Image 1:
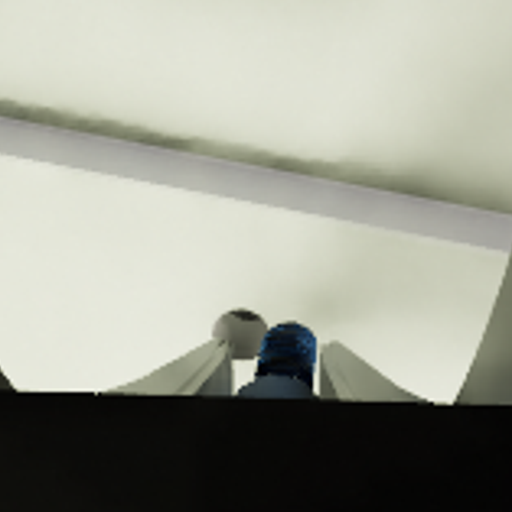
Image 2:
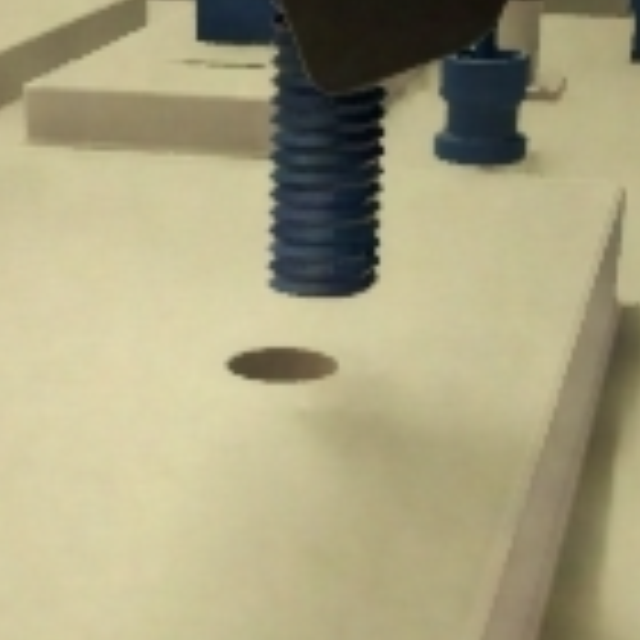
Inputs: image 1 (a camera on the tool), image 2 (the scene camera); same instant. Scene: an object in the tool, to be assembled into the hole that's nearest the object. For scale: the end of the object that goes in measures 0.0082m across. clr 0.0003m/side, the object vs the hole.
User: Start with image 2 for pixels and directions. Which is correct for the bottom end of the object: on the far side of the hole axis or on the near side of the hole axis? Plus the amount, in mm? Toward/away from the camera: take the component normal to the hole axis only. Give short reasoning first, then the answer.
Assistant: Image 2: leading end at x=322, y=284, hole at x=282, y=363
Image 1: leading end at x=290, y=344, hole at x=241, y=335
Let g be the gap along the axis, d the offset away from image 2's camera, and s the offset to the right in image 2
s ≈ 3.0 mm
In image 2 it looks 5.7 mm out along the axis: 0.95 g + 0.31 d = 5.7
In image 1 it looks 7.4 mm across the axis (right is positive): -0.97 d - 0.26 s = 7.4
Solving: g = 8.8 mm, d = -8.4 mm
Answer: 8.4 mm to the near side

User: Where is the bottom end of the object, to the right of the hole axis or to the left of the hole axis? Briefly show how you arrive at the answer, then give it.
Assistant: Leading end at x=322, y=284, hole at x=282, y=363
Gap along the axis ≈ 8.7 mm
Pushed straight in, it lands at x=320, y=398
Its miss has a component of 38.2 px right
Scale that way ≈ 12.66 px/mm
Offset = 38.2 / 12.66 = 3.0 mm
Answer: Right
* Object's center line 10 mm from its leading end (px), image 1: x=284, y=378
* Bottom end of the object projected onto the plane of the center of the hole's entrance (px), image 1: x=293, y=317
